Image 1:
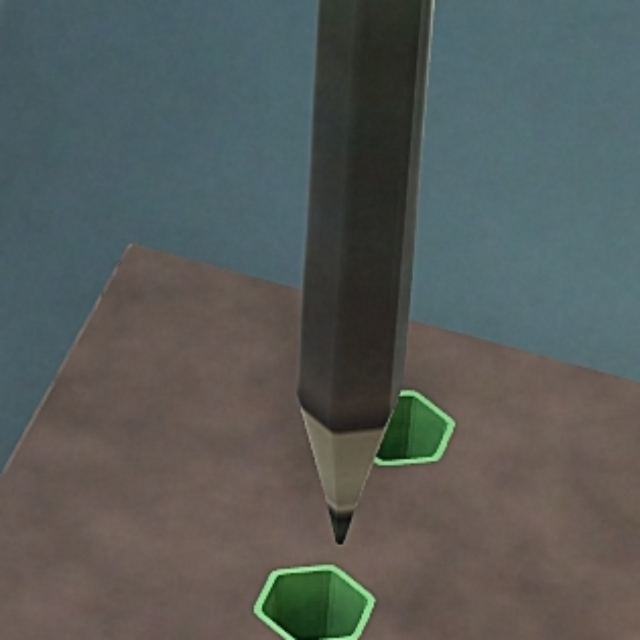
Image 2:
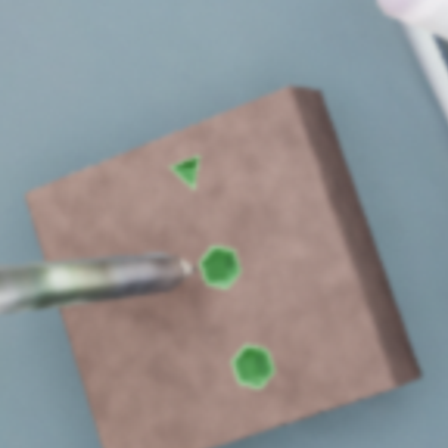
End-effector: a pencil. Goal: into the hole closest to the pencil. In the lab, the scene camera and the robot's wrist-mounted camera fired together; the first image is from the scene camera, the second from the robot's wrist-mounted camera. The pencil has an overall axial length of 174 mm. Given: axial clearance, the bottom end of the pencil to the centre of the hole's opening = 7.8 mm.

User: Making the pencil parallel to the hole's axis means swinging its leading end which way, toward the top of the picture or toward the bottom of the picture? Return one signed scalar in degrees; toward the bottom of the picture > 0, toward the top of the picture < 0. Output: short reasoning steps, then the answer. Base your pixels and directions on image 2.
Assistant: Leading end at (196, 268)
50 mm back along its center line: (79, 281)
If it were straight, that would be at (78, 283)
The difference has a component of 2.2 px toward the top of the picture
At about 6.26 px/mm, that's 2.2 / 6.26 = 0.4 mm
Its tail end leans asin(0.4 / 50) = 0° that way
Answer: 0

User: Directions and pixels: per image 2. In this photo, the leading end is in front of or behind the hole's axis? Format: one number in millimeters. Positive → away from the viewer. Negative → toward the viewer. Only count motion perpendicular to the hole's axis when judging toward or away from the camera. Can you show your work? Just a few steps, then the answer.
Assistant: Image 2: leading end at (196, 268), hole at (220, 267)
Image 1: leading end at (340, 541), hole at (314, 605)
Let g be the gap along the axis, d the offset away from image 2's camera, and s the offset downward in image 2
s ≈ -0.3 mm
In image 2 it looks 4.5 mm out along the axis: 0.37 g + 0.93 d = 4.5
In image 1 it looks 4.6 mm out along the axis: 0.69 g - 0.33 d + 0.64 s = 4.6
Solving: g = 7.8 mm, d = 1.7 mm
Answer: 1.7
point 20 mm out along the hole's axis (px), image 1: (329, 404)
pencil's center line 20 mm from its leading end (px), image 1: (354, 333)
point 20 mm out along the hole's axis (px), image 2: (179, 272)
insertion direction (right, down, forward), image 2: [0.40, 0.09, 0.91]
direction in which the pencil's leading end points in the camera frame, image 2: [0.40, 0.10, 0.91]
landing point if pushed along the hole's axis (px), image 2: (211, 266)
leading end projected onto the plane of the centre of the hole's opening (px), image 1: (334, 617)
